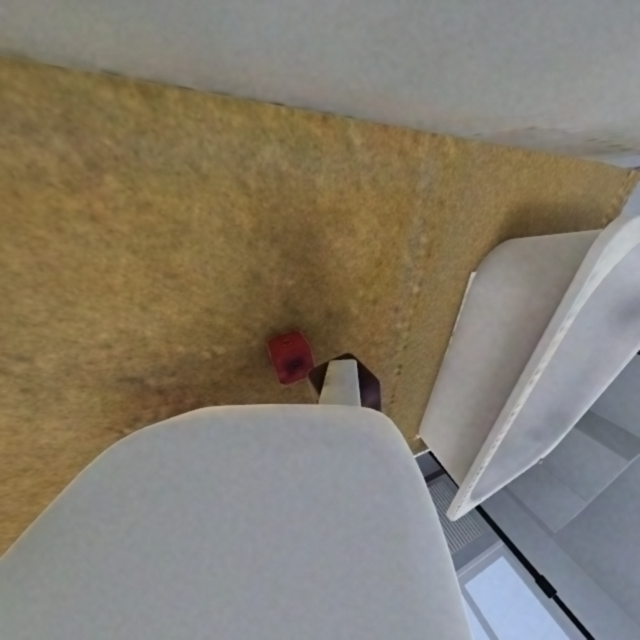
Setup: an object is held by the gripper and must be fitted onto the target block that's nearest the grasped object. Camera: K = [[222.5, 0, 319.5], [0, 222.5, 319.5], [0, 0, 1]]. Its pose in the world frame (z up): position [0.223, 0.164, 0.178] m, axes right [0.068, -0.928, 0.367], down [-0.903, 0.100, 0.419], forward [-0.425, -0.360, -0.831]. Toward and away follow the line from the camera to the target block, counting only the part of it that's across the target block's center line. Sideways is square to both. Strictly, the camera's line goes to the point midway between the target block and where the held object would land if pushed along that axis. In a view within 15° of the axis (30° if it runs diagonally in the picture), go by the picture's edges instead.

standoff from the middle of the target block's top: 31.2 mm
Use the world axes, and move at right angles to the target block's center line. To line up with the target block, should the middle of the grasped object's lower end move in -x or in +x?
-x
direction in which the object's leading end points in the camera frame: [-0.42, -0.40, 0.82]
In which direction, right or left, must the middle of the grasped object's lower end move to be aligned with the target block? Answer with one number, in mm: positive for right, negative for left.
-20.2
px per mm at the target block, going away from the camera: 0.9
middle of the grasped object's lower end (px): (331, 377)
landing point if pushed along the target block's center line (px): (316, 354)
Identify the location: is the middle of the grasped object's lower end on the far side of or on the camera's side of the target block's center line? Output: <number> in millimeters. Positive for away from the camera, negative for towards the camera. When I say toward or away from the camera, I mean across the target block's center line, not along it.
-2.0
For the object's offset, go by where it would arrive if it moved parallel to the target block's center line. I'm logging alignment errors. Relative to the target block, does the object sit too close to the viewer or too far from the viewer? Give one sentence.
It sits too close to the viewer.
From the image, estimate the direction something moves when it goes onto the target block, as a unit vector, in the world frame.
[0.00, 0.00, -1.00]
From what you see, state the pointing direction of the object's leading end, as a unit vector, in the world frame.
[-0.02, 0.06, -1.00]
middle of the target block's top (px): (295, 367)
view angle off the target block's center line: 41°
